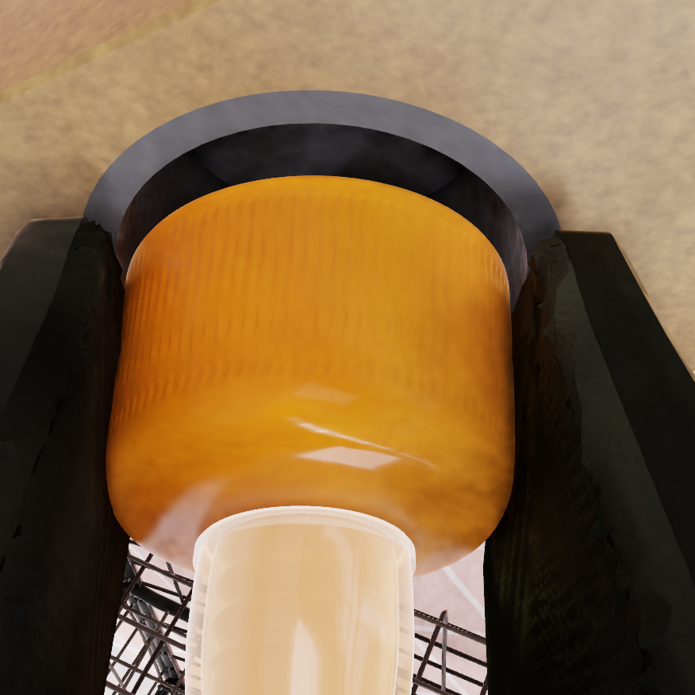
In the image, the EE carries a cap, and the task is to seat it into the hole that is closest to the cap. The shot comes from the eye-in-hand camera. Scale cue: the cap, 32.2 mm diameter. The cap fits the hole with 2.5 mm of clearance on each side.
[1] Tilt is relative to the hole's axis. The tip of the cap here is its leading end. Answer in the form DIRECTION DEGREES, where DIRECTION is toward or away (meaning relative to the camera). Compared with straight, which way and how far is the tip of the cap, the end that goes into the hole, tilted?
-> toward 3.9

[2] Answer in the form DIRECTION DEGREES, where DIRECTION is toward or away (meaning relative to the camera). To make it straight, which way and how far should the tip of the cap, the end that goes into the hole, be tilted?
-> away 3.9

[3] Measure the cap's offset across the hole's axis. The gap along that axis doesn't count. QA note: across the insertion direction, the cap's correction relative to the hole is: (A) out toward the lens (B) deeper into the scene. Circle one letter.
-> B

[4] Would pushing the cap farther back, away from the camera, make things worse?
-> No

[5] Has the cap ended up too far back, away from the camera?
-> No
